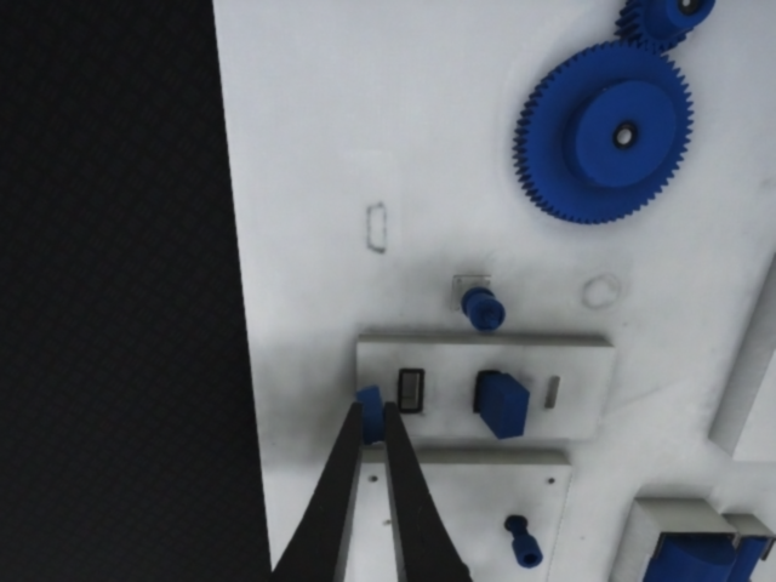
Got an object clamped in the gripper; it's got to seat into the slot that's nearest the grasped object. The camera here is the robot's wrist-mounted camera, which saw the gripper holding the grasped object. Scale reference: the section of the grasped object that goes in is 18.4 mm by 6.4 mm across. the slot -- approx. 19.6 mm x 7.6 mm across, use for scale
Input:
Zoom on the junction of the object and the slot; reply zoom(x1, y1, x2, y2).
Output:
zoom(300, 350, 470, 520)
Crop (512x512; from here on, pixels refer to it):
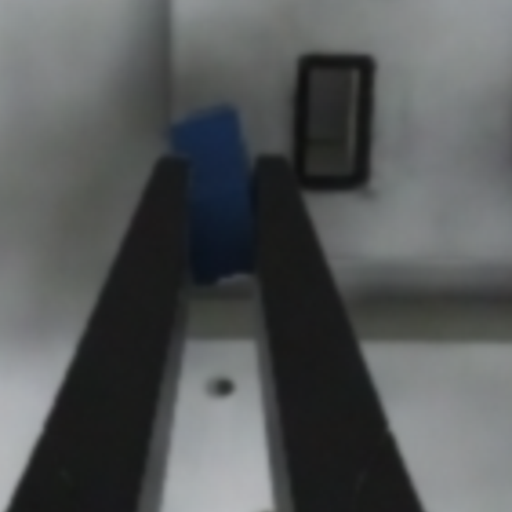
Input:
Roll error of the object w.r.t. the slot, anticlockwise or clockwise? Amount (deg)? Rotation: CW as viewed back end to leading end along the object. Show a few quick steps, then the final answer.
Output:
Across its leading end, its midline runs from [202, 176] to [245, 165]
Matched to the slot, that would run from [201, 170] to [245, 171]
So it's rolled about 15° anticlockwise
Answer: 15° anticlockwise
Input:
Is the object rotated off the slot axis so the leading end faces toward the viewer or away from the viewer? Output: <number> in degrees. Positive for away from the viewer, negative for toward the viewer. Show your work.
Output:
If it were straight, the object would be seen about 36° from end-on
It's seen about 16° from end-on
Its back end leans 36 - 16 = 20° toward the viewer, so its leading end points away from the viewer
Answer: 20
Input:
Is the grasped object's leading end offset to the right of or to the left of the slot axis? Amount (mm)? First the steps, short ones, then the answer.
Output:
Leading end at [223, 170], slot at [332, 124]
Gap along the axis ≈ 9.9 mm
Pushed straight in, it lands at [225, 130]
Its miss has a component of 106.8 px to the left
Scale that way ≈ 6.5 px/mm
Offset = 106.8 / 6.5 = 16.4 mm
Answer: 16.4 mm left
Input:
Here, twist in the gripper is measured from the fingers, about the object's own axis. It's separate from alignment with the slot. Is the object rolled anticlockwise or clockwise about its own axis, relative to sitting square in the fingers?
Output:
anticlockwise
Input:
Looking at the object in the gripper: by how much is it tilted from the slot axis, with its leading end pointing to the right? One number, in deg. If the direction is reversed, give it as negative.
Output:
-2
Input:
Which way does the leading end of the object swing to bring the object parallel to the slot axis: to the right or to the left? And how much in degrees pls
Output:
2° right
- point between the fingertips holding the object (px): [215, 171]
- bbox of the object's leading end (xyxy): [187, 102, 260, 239]
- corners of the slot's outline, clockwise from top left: [310, 67], [360, 68], [353, 179], [305, 178]
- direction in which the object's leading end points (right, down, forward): [-0.03, 0.04, 1.00]
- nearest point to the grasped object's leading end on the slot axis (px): [337, 164]
